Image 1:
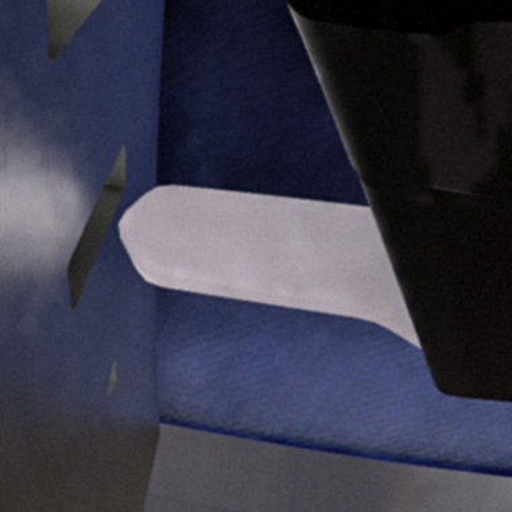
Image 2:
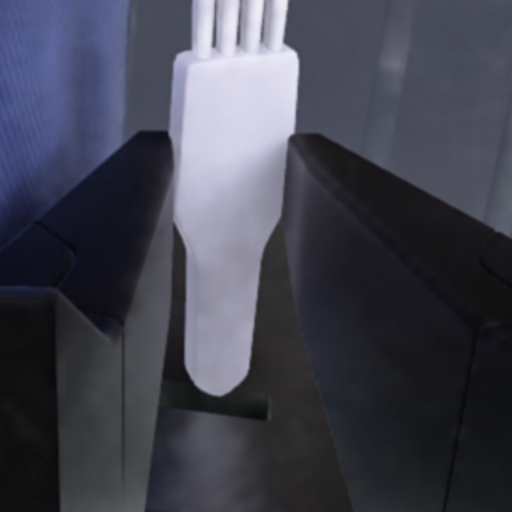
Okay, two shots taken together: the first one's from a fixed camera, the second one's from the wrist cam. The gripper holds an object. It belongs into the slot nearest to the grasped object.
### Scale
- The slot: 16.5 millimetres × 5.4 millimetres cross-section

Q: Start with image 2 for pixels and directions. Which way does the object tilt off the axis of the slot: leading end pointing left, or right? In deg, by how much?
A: right, 1°
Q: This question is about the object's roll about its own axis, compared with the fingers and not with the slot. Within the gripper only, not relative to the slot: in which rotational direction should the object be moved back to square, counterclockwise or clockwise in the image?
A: Clockwise
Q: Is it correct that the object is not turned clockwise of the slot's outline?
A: Yes
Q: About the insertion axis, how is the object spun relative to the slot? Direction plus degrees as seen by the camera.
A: CCW 27°
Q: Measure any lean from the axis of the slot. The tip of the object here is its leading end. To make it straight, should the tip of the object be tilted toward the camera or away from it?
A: The tip should be tilted 2° toward the camera.
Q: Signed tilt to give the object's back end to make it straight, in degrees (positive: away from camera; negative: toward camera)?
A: +2°
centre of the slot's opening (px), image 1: (99, 222)
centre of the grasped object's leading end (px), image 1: (121, 230)
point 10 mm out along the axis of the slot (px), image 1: (210, 241)
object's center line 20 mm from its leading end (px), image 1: (352, 260)
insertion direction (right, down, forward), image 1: [-0.98, -0.17, -0.14]
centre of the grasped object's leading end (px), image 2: (215, 387)
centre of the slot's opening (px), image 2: (210, 399)
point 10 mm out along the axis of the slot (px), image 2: (215, 339)
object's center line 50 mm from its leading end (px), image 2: (237, 46)
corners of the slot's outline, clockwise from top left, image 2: (153, 378), (270, 394), (270, 421), (148, 404)
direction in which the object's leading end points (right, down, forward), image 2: [-0.01, 0.93, 0.38]
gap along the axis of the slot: 2 mm
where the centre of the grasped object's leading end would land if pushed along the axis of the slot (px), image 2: (214, 400)
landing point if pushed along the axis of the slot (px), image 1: (97, 226)
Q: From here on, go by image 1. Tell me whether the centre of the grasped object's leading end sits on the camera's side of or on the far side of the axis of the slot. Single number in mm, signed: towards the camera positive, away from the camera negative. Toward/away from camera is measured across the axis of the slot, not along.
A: 0
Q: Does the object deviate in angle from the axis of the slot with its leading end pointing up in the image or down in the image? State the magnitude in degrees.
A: down, 2°
